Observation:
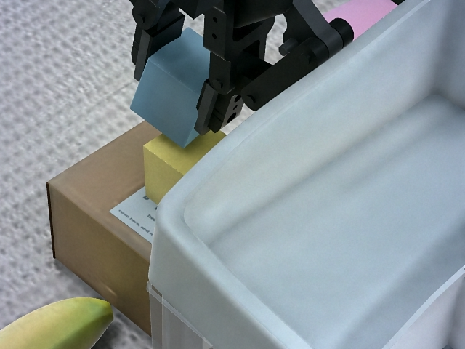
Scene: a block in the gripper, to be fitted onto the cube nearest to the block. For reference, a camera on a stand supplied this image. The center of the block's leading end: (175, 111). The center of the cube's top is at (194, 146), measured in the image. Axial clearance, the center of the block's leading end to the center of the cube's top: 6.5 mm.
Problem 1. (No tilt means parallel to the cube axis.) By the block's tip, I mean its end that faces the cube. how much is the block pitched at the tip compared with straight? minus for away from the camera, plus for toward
-4°

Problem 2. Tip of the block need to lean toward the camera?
Yes

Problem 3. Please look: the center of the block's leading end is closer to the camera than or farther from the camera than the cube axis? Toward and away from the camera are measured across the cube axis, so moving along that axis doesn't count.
farther

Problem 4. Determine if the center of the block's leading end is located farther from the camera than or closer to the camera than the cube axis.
farther

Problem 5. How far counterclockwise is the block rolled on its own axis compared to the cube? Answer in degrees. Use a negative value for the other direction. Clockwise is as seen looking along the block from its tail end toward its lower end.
12

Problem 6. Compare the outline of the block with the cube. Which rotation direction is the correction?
Clockwise

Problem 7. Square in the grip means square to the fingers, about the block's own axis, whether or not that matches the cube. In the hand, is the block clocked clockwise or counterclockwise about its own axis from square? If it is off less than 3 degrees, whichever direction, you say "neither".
counterclockwise

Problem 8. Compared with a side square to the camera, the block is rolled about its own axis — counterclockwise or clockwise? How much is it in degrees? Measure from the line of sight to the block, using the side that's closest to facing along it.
19 degrees clockwise

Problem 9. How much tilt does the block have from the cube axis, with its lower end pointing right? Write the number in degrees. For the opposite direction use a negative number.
-16

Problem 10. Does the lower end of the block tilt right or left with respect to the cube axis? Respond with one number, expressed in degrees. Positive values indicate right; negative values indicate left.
-16

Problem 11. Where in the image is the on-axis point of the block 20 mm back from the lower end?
(187, 84)

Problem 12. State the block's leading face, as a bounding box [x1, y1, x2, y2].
[128, 76, 221, 149]

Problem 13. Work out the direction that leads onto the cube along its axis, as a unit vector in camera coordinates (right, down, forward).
[-0.03, 0.71, 0.71]

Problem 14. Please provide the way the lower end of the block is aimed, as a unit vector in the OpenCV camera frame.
[-0.31, 0.62, 0.72]

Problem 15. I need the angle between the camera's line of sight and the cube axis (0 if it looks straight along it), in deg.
46

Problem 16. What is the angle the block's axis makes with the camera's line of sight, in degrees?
46

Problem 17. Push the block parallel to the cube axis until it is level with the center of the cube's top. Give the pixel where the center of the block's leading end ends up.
(175, 121)
